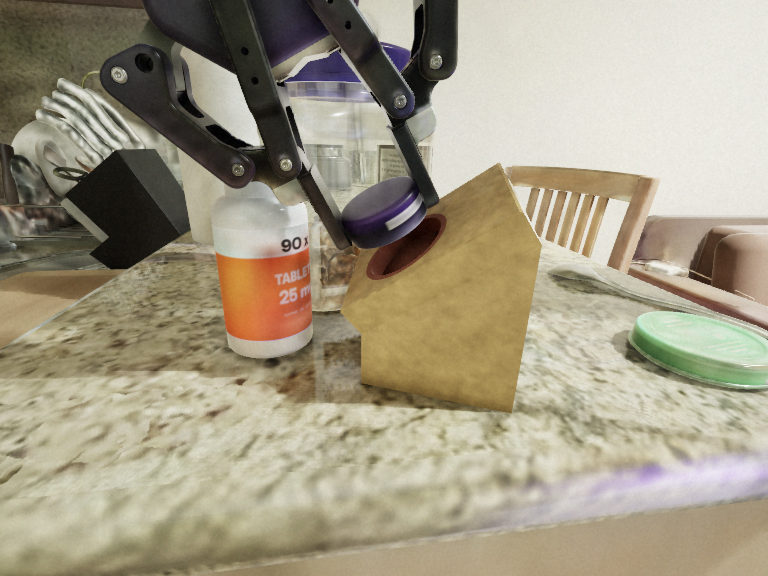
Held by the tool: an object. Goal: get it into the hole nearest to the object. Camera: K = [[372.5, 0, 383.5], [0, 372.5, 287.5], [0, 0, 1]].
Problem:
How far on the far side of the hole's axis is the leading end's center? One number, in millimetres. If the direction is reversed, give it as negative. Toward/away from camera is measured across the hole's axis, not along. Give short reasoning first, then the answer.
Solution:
Leading end at (389, 223), hole at (404, 245)
Gap along the axis ≈ 12.9 mm
Pushed straight in, it lands at (404, 243)
Its miss has a component of 1.6 px away from the camera
Scale that way ≈ 0.72 px/mm
Offset = 1.6 / 0.72 = 2.2 mm
Answer: 2.2

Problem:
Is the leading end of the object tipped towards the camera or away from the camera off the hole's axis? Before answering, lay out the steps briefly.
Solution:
If it were straight, the object would be seen about 73° from end-on
It's seen about 66° from end-on
Its back end leans 73 - 66 = 7° towards the camera, so its leading end points away from the camera
Answer: Away

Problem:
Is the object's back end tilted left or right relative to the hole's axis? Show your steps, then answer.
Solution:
Leading end at (389, 223)
10 mm back along its center line: (380, 206)
If it were straight, that would be at (377, 207)
The difference has a component of 3.4 px right
At about 2.12 px/mm, that's 3.4 / 2.12 = 1.6 mm
Its back end leans asin(1.6 / 10) = 9° that way, so its leading end points left
Answer: Right
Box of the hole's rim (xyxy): [371, 217, 441, 275]
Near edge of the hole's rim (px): (414, 259)
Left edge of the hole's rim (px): (371, 271)
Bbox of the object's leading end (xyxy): [353, 200, 427, 249]
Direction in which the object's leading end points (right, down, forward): [0.43, 0.73, 0.53]
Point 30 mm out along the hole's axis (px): (367, 197)
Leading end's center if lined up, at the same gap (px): (389, 225)
